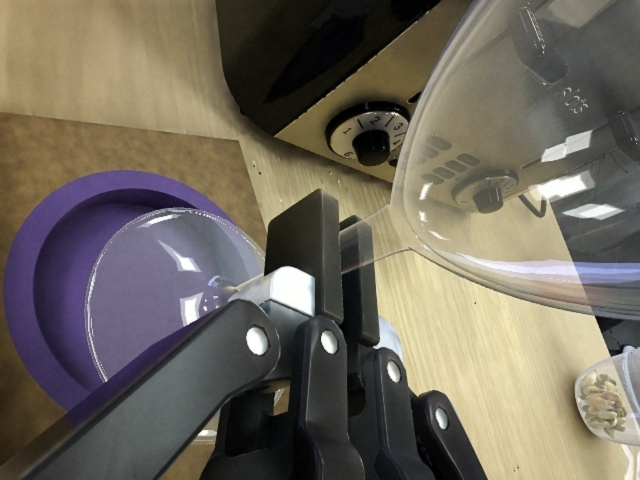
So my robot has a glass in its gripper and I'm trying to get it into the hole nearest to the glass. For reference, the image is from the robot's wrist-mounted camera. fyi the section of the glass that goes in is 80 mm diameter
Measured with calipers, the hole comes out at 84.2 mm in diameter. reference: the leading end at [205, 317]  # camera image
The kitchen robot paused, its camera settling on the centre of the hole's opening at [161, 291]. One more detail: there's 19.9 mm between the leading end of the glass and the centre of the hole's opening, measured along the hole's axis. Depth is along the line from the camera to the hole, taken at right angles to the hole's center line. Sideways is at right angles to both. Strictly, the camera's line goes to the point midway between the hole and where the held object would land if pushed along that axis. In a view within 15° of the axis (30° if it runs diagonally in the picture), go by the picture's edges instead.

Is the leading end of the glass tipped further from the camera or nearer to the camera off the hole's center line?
nearer
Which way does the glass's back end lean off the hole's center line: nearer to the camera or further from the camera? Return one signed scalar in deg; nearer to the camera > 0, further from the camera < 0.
-3
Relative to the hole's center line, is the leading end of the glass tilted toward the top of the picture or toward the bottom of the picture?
up
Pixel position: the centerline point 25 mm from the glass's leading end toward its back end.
[251, 296]
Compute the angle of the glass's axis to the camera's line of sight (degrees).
37°
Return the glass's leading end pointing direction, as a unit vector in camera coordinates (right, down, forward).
[-0.71, 0.35, 0.61]
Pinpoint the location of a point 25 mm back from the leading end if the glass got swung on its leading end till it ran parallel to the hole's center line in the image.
[247, 296]
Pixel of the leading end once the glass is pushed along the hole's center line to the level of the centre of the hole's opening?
[176, 331]
